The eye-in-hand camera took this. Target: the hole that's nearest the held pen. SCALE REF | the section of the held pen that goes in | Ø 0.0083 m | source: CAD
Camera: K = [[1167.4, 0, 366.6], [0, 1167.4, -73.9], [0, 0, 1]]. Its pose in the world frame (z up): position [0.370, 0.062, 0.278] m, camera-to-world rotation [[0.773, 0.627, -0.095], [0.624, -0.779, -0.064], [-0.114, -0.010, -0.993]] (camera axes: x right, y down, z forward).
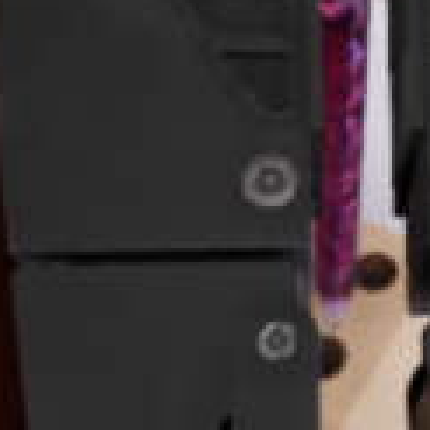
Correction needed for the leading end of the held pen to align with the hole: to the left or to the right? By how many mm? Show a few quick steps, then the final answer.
Leading end at x=334, y=330, hole at x=320, y=357
Gap along the axis ≈ 1.0 mm
Pushed straight in, it lands at x=334, y=333
Its miss has a component of 16.3 px to the right
Scale that way ≈ 5.2 px/mm
Offset = 16.3 / 5.2 = 3.1 mm
Final answer: 3.1 mm left
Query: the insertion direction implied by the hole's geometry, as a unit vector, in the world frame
[0.51, -0.64, -0.58]
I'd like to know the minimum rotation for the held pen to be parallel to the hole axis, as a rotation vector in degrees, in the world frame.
[0, -4, 4]
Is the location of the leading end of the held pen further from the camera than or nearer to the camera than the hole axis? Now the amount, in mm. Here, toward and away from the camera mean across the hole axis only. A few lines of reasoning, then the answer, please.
Leading end at x=334, y=330, hole at x=320, y=357
Gap along the axis ≈ 1.0 mm
Pushed straight in, it lands at x=334, y=333
Its miss has a component of 20.9 px further from the camera
Scale that way ≈ 4.43 px/mm
Offset = 20.9 / 4.43 = 4.7 mm
Final answer: 4.7 mm further
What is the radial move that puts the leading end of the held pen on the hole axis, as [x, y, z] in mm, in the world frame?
[0.3, -3.6, 4.3]
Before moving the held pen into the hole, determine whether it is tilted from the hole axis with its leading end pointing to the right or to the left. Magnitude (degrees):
5 degrees left
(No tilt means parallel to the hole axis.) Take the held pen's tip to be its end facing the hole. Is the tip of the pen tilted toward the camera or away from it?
away
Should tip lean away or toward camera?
toward
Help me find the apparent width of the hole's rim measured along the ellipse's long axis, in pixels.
46
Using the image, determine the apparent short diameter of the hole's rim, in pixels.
39
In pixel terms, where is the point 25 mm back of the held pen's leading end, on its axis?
x=336, y=249
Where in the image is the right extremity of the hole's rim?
x=343, y=353
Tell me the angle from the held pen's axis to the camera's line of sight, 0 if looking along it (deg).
34
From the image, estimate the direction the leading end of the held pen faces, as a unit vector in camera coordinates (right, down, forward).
[-0.03, 0.80, 0.60]
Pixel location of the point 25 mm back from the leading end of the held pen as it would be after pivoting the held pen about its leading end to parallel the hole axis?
x=324, y=244
